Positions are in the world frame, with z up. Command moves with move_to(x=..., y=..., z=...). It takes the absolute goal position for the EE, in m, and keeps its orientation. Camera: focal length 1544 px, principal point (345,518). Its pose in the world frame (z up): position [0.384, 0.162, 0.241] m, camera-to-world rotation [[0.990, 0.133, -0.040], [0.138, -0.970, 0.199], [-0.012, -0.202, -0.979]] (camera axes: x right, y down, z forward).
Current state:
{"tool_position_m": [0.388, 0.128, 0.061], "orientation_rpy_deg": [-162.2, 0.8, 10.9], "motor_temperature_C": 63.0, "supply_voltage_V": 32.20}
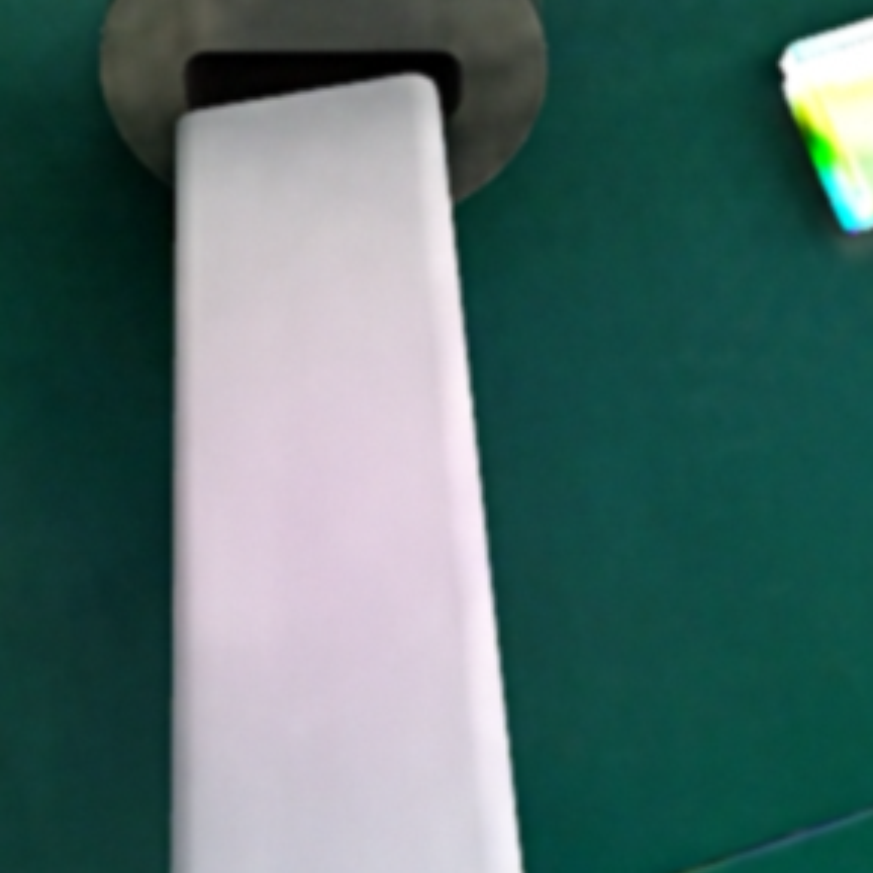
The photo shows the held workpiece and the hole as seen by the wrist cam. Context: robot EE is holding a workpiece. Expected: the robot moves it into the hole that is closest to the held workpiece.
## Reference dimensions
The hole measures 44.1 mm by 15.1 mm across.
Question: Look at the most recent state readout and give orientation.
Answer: [-162.2, 0.8, 10.9]
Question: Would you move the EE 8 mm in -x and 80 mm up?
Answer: move_to(x=0.380, y=0.128, z=0.141)
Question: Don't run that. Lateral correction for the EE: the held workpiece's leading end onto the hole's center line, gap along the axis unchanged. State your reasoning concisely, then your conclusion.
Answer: Now at [0.388, 0.128, 0.061]
Move by [0.002, 0.000, 0.000]
x: 0.388 + 0.002 = 0.390
y: 0.128 + 0.000 = 0.128
z: 0.061 + 0.000 = 0.061
So: move_to(x=0.390, y=0.128, z=0.061)
